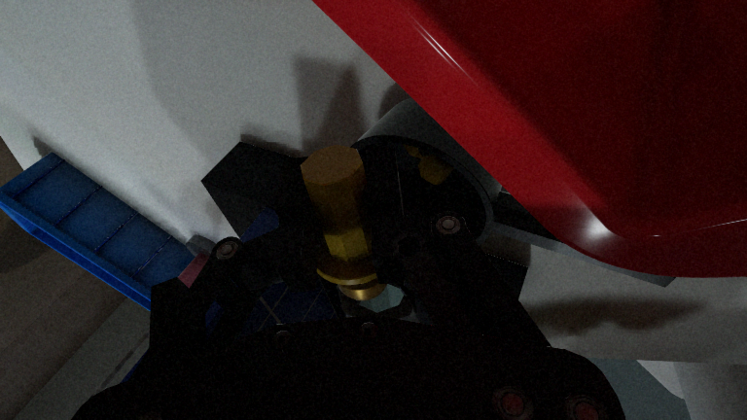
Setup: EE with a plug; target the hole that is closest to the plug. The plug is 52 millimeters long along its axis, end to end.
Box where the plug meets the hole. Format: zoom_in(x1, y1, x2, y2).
zoom_in(200, 120, 480, 400)
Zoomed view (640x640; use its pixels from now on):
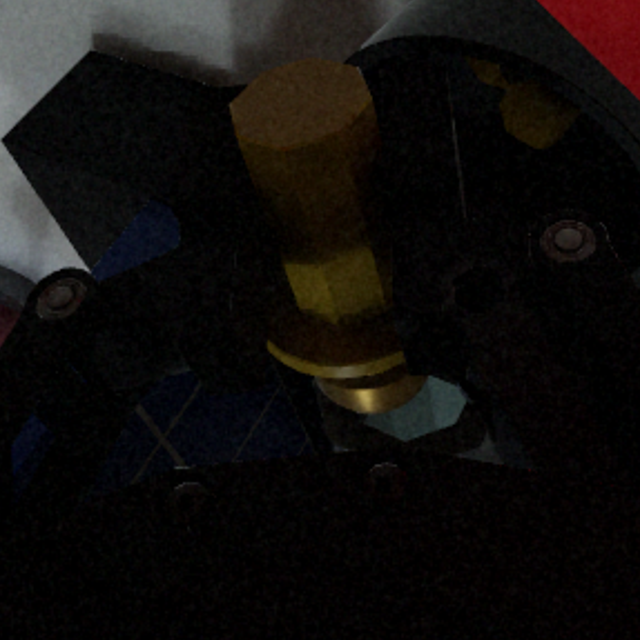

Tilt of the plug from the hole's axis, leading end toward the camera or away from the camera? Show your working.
If it were straight, the plug would be seen about 29° from end-on
It's seen about 36° from end-on
Its tail end leans 36 - 29 = 7° away from the camera, so its leading end points toward the camera
Answer: Toward

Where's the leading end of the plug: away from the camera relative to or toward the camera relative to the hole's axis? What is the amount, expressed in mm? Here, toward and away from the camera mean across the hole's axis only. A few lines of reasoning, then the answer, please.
Leading end at (378, 372), hole at (409, 374)
Gap along the axis ≈ 3.9 mm
Pushed straight in, it lands at (381, 384)
Its miss has a component of 2.2 px toward the camera
Scale that way ≈ 5.82 px/mm
Offset = 2.2 / 5.82 = 0.4 mm
Answer: Toward, 0.4 mm

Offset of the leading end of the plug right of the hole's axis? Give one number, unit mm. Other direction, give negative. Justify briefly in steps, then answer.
Leading end at (378, 372), hole at (409, 374)
Gap along the axis ≈ 3.9 mm
Pushed straight in, it lands at (381, 384)
Its miss has a component of 28.7 px left
Scale that way ≈ 6.55 px/mm
Offset = 28.7 / 6.55 = 4.4 mm
Answer: -4.4
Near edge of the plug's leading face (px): (389, 416)
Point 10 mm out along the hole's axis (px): (401, 341)
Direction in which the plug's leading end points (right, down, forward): [0.15, 0.70, 0.70]
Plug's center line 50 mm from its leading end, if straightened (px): (315, 146)
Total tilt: 6°
